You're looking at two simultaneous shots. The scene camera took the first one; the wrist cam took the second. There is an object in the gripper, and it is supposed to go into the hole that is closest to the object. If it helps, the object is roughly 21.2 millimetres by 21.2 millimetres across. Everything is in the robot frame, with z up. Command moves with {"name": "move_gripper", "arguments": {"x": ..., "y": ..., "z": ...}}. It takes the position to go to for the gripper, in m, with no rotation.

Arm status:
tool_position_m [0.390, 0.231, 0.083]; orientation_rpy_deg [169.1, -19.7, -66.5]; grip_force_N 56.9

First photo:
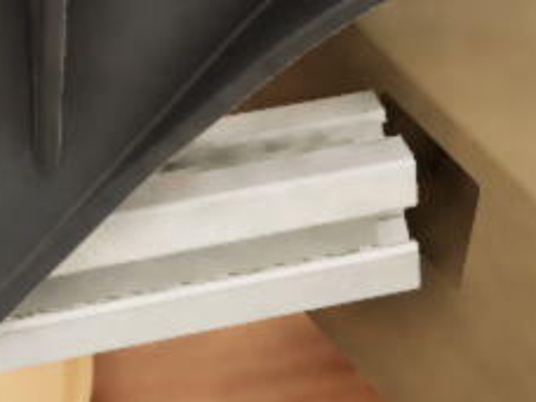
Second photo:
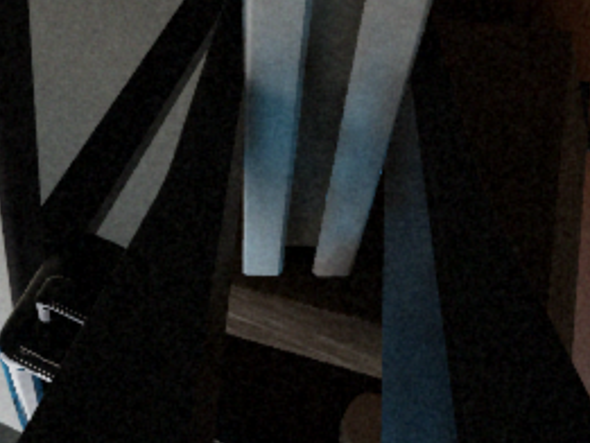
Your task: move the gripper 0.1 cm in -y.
{"name": "move_gripper", "arguments": {"x": 0.390, "y": 0.230, "z": 0.083}}
